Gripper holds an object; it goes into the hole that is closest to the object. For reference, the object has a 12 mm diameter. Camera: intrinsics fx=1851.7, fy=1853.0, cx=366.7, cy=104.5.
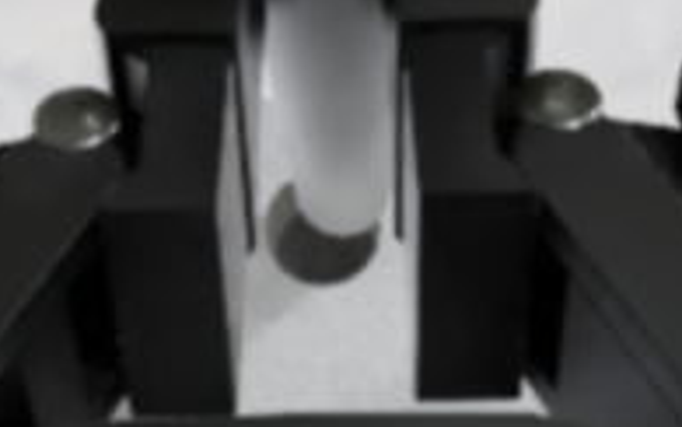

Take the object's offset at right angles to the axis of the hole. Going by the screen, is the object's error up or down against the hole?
The error is up on the screen.
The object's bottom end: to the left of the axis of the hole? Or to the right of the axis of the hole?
Right
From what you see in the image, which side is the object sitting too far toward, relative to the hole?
The right
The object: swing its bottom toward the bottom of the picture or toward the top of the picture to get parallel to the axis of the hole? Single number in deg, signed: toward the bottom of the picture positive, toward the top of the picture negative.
0
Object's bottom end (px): [343, 189]
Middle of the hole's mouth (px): [322, 227]
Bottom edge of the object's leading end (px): [343, 237]
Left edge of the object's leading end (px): [295, 189]
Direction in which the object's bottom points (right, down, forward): [0.00, 0.20, 0.98]
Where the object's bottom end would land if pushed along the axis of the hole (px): [343, 204]
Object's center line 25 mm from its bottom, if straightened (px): [342, 158]
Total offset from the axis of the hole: 4.2 mm
